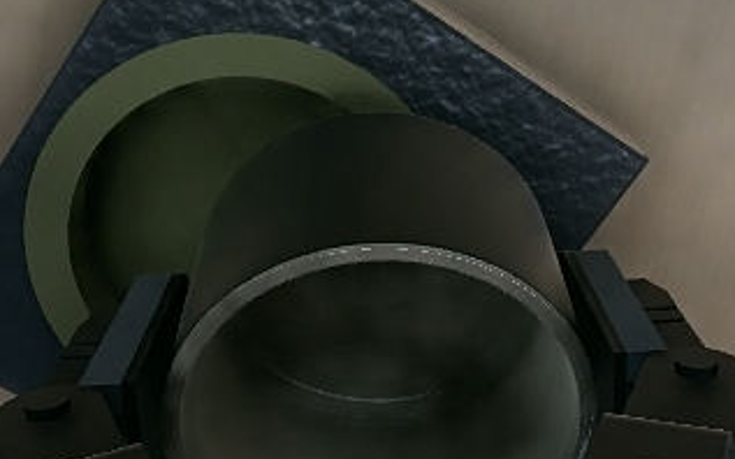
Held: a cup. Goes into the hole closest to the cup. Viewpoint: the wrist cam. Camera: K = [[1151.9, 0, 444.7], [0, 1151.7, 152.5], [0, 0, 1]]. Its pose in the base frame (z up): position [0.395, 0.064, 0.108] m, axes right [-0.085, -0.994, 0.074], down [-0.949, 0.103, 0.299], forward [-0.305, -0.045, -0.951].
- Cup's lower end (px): (376, 265)
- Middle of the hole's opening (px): (245, 245)
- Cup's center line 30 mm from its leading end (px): (380, 386)
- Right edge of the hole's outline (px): (417, 260)
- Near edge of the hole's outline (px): (259, 77)
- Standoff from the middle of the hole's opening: 11.9 mm
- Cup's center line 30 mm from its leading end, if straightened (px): (380, 352)
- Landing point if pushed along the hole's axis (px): (375, 237)

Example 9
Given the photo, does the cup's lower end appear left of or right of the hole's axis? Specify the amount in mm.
Right, 21.4 mm

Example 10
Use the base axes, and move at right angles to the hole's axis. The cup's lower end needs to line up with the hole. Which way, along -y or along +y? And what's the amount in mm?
+y, 21.7 mm

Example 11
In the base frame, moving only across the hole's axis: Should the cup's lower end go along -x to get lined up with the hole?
No

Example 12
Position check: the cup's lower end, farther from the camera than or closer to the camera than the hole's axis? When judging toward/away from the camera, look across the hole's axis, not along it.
Closer

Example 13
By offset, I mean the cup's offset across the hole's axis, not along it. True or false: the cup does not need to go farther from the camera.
False

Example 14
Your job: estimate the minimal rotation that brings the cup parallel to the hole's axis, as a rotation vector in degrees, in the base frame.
[1, 10, 0]

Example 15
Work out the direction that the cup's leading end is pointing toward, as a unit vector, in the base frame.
[0.18, -0.02, -0.98]

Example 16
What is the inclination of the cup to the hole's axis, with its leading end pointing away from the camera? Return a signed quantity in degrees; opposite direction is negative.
-10

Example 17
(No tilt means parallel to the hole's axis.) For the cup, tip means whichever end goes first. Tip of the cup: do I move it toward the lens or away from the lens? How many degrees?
Away from the lens, 10°

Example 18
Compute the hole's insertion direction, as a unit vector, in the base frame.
[0.00, 0.00, -1.00]
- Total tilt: 10°
